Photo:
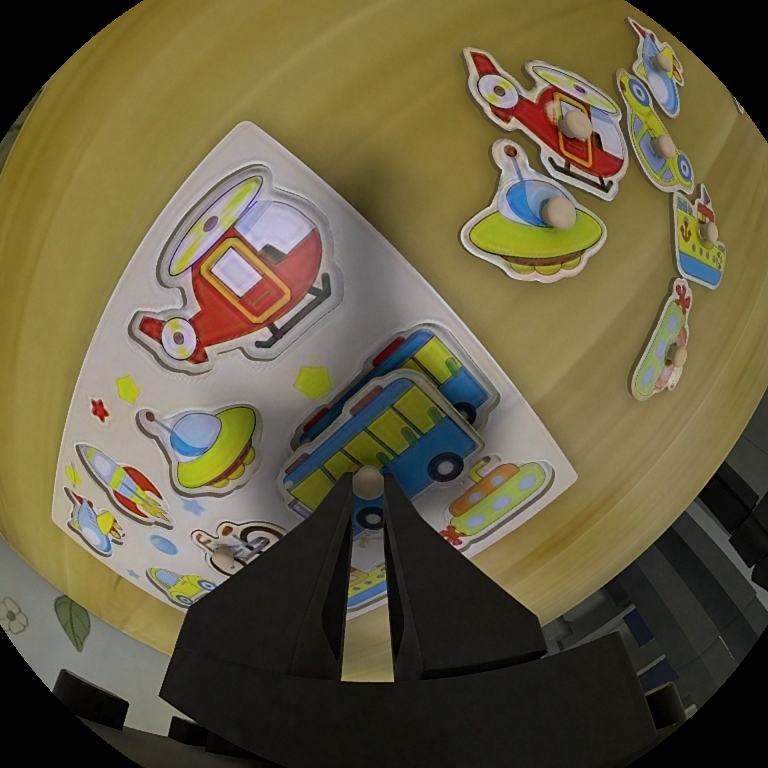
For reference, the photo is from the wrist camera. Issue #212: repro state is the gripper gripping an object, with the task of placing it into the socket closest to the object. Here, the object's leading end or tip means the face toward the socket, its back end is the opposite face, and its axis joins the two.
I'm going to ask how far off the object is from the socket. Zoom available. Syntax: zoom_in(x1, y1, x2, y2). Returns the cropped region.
zoom_in(160, 290, 620, 750)
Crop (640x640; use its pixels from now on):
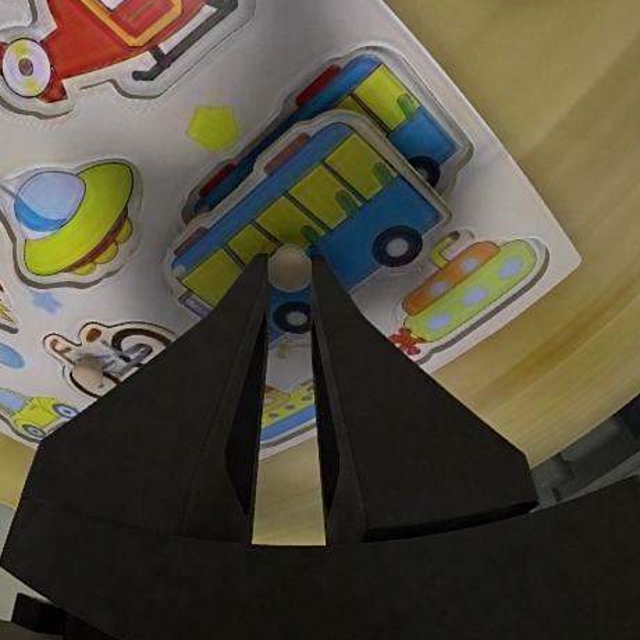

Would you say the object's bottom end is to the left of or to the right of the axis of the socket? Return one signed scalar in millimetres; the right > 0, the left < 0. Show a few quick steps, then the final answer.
Leading end at (292, 252), socket at (319, 199)
Gap along the axis ≈ 4.2 mm
Pushed straight in, it lands at (291, 243)
Its miss has a component of 33.8 px to the left
Scale that way ≈ 3.7 px/mm
Offset = 33.8 / 3.7 = 9.1 mm
Answer: -9.1

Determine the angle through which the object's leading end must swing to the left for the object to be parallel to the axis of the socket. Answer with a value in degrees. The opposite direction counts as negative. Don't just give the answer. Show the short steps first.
Leading end at (292, 252)
10 mm back along its center line: (291, 275)
If it were straight, that would be at (295, 277)
The difference has a component of 3.4 px to the left
At about 3.97 px/mm, that's 3.4 / 3.97 = 0.9 mm
Its back end leans asin(0.9 / 10) = 5° that way, so its leading end points to the right
Answer: 5

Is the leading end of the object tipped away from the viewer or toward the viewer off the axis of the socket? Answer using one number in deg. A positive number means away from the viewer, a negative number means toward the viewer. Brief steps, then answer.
If it were straight, the object would be seen about 39° from end-on
It's seen about 35° from end-on
Its back end leans 39 - 35 = 4° toward the viewer, so its leading end points away from the viewer
Answer: 4

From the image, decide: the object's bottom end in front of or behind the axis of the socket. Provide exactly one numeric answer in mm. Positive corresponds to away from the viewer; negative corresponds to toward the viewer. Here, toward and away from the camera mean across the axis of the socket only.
13.0

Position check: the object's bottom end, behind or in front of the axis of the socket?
behind

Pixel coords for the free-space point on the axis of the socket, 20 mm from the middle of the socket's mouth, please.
(329, 246)

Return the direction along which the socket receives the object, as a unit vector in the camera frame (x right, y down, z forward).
[-0.10, -0.39, 0.91]

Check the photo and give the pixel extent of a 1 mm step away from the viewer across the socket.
3.2

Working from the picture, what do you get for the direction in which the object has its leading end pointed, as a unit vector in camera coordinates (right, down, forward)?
[-0.01, -0.33, 0.94]

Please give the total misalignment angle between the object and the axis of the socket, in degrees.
7
